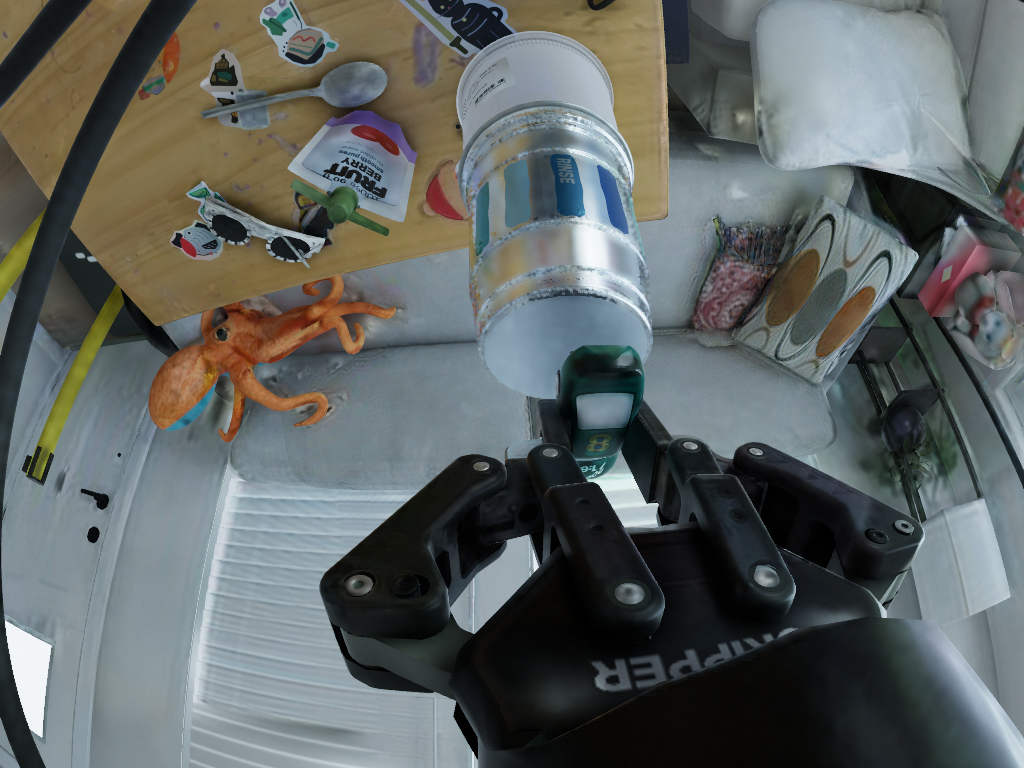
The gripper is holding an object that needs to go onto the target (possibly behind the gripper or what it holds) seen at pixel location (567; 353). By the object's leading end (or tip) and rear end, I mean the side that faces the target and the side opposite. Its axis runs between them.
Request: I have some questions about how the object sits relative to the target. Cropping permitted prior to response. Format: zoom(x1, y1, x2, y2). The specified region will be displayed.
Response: zoom(340, 130, 730, 520)
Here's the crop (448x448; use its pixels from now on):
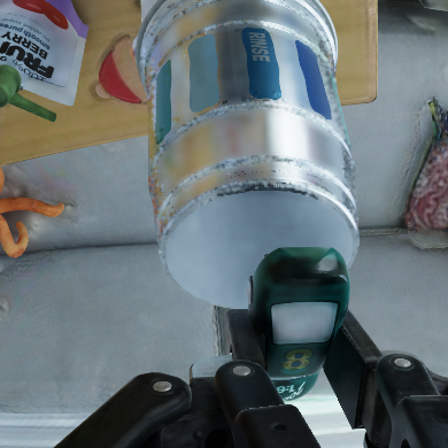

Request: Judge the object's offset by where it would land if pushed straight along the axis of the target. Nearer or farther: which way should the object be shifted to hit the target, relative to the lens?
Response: Nearer

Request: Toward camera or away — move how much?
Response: 7.9 mm toward the camera.

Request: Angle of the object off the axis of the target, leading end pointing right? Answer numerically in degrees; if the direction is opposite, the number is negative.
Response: -2

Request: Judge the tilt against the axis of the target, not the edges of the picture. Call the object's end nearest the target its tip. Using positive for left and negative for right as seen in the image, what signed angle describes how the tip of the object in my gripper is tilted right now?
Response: 2°

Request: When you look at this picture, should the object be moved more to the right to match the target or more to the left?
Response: left

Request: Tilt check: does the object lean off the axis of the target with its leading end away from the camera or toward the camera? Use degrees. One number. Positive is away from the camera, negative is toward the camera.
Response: 1

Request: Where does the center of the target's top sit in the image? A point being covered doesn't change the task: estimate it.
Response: (260, 257)

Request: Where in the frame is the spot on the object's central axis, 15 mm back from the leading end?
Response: (290, 360)

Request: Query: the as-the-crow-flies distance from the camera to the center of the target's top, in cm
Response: 18.1 cm

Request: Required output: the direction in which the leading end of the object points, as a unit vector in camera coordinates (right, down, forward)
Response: [-0.04, -0.80, 0.59]

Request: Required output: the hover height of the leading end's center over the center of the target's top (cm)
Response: 1.95 cm

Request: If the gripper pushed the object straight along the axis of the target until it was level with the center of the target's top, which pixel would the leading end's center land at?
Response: (278, 269)
